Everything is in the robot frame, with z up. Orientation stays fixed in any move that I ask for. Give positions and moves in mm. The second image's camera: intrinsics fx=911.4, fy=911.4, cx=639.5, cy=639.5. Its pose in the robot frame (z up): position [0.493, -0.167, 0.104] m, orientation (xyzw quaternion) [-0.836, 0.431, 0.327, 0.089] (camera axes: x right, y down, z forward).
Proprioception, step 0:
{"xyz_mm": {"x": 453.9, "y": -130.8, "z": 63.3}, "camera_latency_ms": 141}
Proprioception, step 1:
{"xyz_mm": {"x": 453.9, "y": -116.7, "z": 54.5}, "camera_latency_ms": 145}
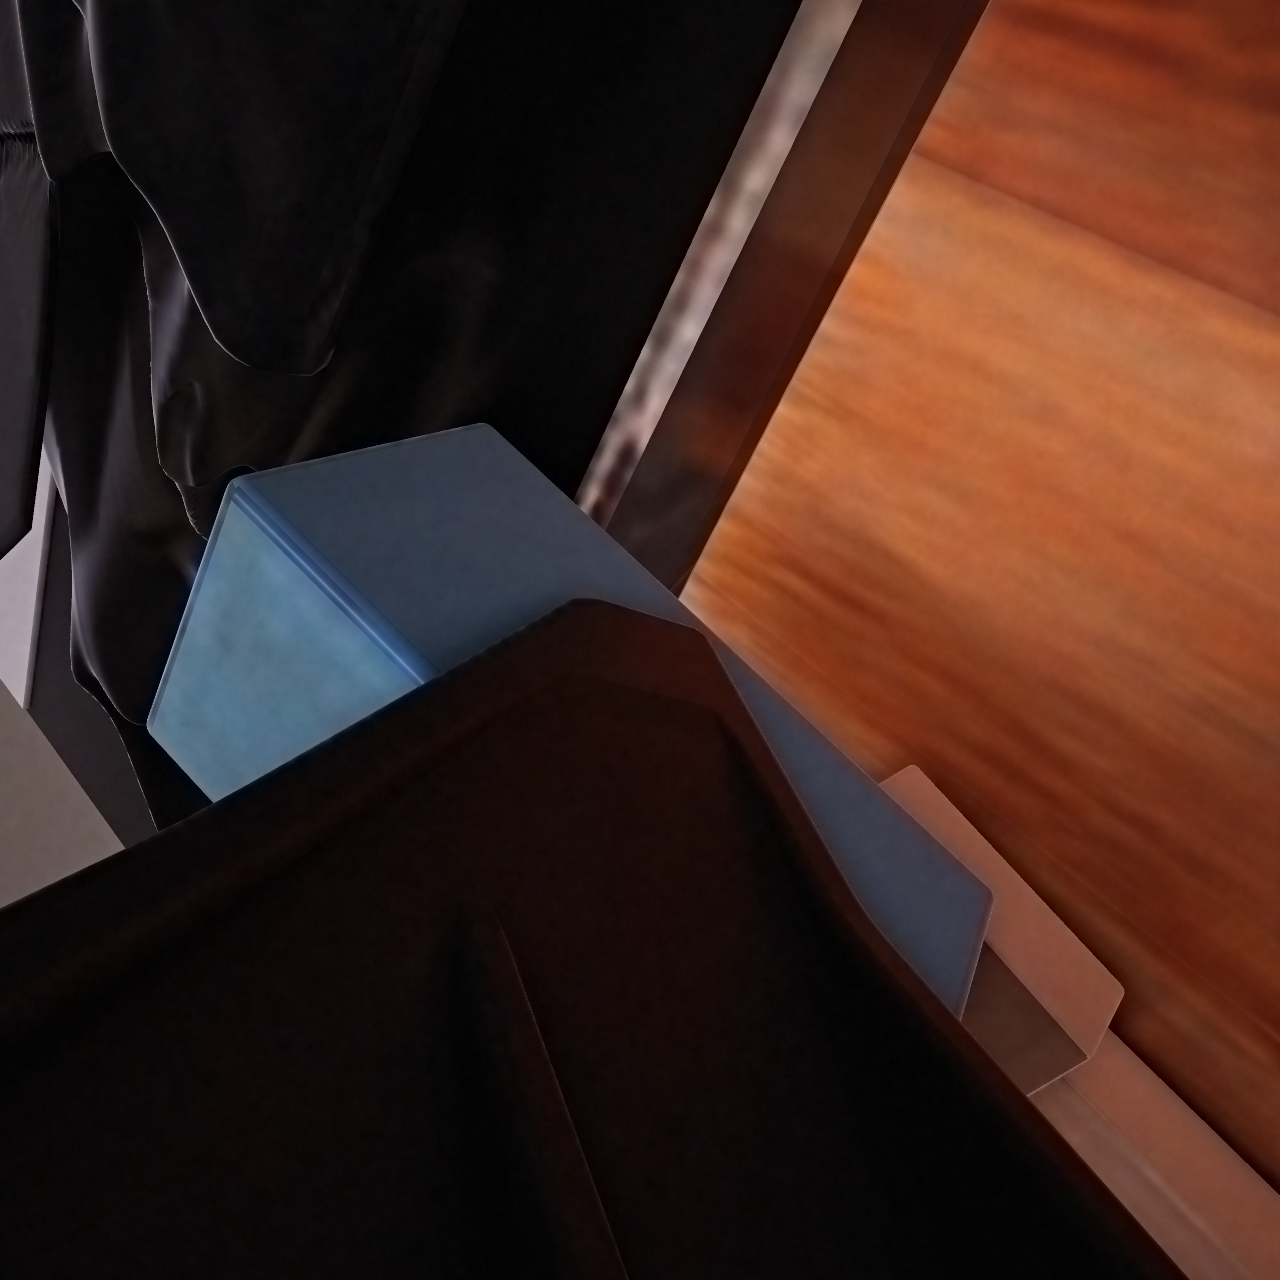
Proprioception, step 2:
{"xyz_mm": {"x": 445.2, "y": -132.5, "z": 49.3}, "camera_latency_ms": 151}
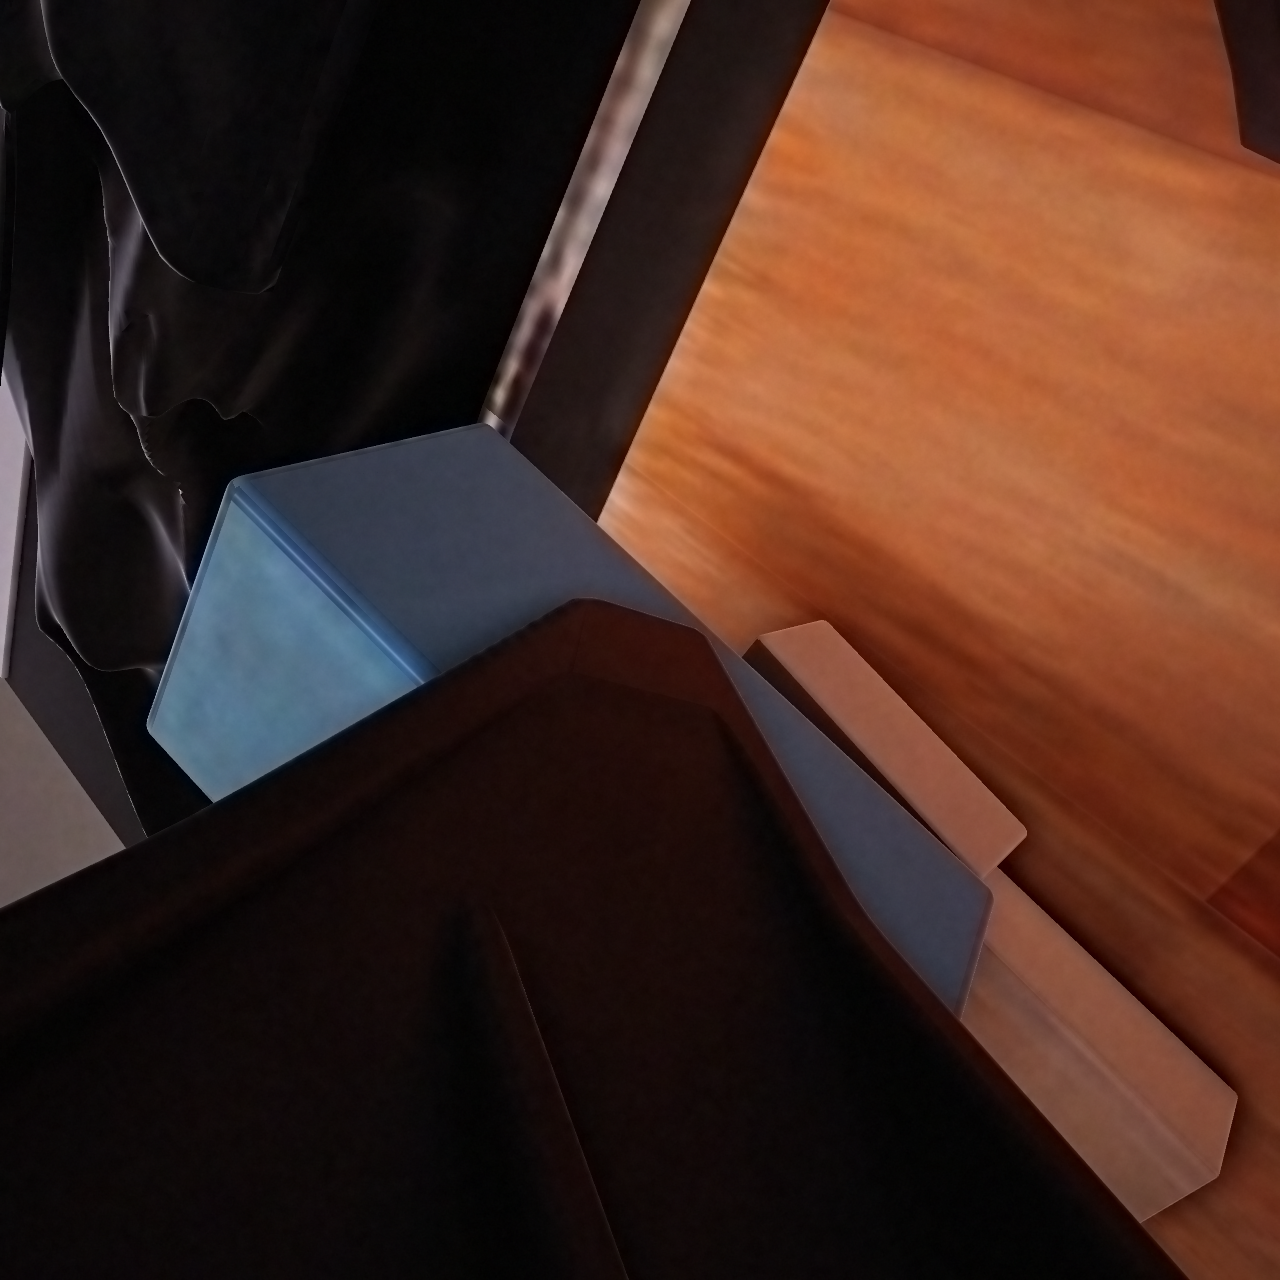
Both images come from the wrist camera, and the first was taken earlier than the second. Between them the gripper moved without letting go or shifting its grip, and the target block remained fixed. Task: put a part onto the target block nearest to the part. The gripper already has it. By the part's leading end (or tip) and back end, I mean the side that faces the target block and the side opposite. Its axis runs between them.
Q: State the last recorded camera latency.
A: 151 ms
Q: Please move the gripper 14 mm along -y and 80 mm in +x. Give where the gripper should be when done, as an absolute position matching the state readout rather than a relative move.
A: {"x": 525.2, "y": -146.5, "z": 49.3}
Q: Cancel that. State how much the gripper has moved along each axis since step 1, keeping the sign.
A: {"x": -8.7, "y": -15.8, "z": -5.2}
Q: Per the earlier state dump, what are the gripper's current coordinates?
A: {"x": 445.2, "y": -132.5, "z": 49.3}
